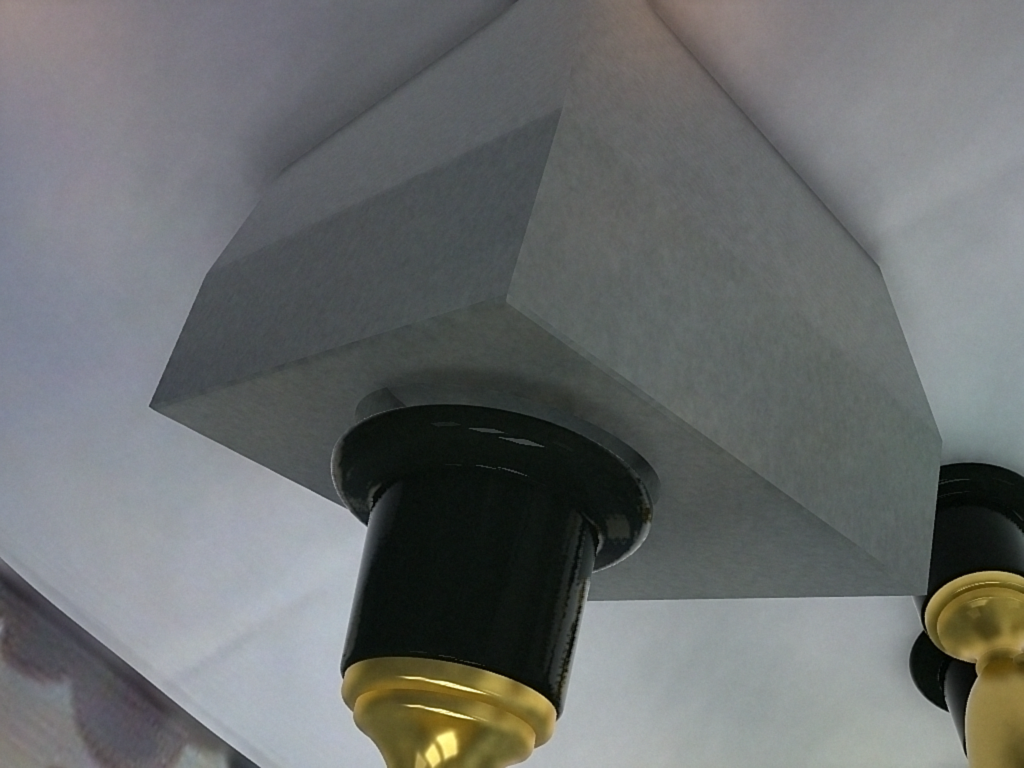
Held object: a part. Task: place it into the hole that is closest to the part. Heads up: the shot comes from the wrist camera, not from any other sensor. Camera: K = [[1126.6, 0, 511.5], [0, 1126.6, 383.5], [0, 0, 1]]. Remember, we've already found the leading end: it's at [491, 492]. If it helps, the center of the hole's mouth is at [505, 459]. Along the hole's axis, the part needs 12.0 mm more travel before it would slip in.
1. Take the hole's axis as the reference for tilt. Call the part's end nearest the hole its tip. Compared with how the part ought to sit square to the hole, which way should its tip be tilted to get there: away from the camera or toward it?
Toward it

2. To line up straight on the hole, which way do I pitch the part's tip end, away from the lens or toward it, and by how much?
Toward the lens, 8°

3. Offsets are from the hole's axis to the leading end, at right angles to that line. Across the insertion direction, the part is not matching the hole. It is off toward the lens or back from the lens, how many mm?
Toward the lens, 17 mm.

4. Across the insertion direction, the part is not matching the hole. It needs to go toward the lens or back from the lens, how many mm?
Back from the lens, 17 mm.
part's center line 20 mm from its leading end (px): [466, 618]
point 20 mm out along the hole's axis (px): [474, 572]
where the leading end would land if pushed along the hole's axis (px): [511, 420]
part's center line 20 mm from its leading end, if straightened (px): [455, 621]
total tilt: 9°
